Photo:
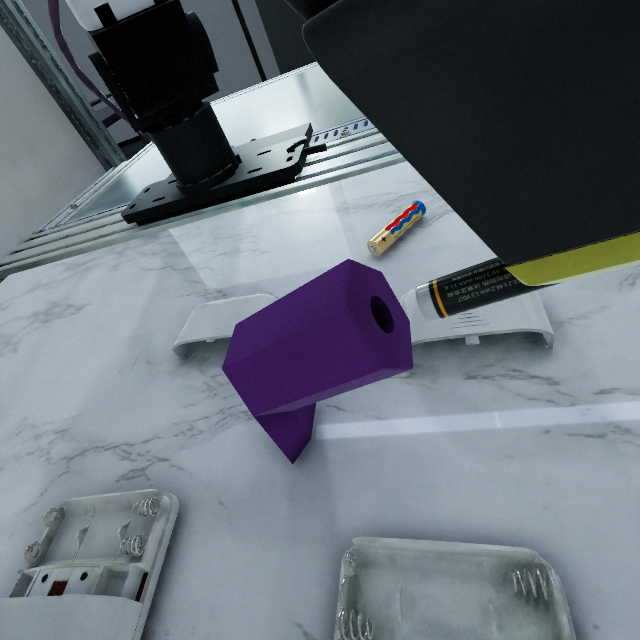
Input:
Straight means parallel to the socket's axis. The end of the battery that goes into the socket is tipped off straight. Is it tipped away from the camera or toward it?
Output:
toward
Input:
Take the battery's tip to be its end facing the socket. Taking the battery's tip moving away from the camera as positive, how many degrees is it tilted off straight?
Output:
-5°
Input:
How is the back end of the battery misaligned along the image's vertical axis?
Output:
Tilted down
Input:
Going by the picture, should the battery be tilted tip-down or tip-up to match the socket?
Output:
tip-down
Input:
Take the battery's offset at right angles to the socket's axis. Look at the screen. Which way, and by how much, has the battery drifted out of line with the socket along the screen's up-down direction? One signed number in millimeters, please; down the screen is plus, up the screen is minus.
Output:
+1.8 mm
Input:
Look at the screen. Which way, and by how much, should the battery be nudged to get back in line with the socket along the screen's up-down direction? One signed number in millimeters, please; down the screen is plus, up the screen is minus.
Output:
-1.8 mm
